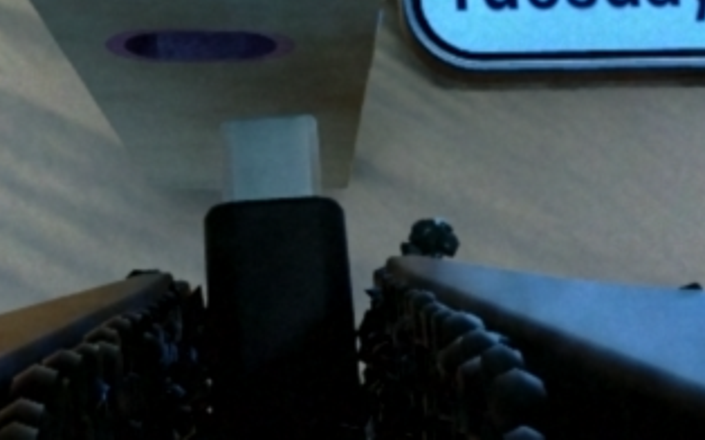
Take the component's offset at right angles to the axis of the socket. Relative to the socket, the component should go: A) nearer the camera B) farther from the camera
A
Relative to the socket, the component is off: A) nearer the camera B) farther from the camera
B
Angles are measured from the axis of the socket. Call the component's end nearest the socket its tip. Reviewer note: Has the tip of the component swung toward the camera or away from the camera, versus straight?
The tip has swung 5.7° away from the camera.
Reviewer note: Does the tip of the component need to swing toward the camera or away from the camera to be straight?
The tip needs to swing 5.7° toward the camera.
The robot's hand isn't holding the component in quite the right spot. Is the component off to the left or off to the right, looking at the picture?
It's off to the right.
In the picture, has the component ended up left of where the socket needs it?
No
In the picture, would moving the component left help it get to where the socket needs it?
Yes
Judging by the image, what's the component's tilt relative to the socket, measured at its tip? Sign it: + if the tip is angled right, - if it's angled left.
-3.5°
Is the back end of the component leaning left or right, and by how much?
Right, 3.5°
